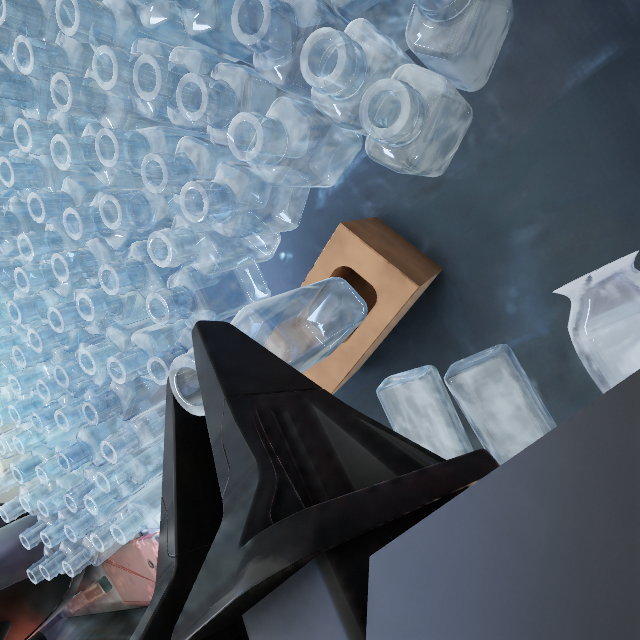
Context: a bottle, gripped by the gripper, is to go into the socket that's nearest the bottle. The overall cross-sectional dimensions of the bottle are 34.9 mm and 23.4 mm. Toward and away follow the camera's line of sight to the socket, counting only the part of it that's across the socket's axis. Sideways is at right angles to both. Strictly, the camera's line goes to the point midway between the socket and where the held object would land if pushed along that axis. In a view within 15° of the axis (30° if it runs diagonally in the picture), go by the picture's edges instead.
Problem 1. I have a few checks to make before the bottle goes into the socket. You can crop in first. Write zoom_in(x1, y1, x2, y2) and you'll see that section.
zoom_in(110, 150, 410, 450)
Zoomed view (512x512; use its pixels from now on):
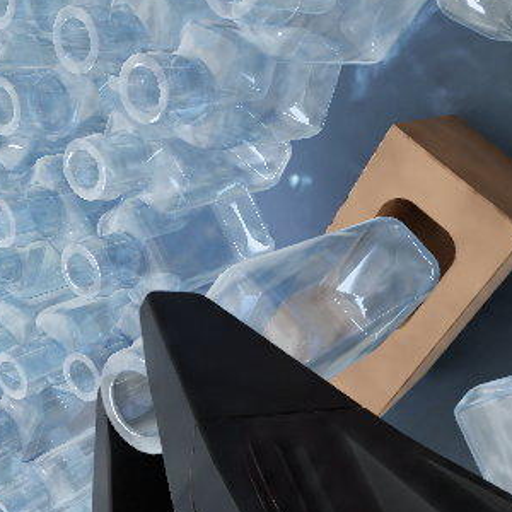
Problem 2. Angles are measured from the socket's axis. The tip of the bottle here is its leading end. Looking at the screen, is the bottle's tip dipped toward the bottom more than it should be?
Yes
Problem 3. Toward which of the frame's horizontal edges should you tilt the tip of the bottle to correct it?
Toward the top edge
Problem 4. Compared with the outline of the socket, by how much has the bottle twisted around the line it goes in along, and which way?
Clockwise, 6°.
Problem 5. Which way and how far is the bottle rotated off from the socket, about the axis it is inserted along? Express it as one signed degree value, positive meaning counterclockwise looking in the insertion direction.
-6°
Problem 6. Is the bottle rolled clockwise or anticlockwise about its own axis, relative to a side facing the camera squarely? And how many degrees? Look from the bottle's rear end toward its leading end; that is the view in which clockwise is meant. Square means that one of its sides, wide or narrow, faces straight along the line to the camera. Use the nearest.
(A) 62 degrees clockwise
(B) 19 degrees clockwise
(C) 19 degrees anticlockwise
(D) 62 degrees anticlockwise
C
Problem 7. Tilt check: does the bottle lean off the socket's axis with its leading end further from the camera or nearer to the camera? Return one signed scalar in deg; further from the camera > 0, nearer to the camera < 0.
-1
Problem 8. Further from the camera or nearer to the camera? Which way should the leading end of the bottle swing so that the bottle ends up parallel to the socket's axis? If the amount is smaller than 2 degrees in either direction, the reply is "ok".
ok
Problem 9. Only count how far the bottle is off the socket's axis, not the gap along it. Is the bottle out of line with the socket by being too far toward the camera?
Yes
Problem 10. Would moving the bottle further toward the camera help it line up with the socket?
No
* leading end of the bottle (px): [380, 282]
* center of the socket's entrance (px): [394, 266]
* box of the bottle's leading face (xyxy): [325, 216, 441, 345]
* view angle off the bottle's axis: 32 degrees
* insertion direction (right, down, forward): [0.47, -0.27, 0.84]
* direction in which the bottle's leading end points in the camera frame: [0.51, -0.25, 0.83]
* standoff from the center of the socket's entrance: 18.3 mm
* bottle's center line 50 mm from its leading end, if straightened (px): [268, 350]
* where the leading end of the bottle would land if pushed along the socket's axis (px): [409, 265]
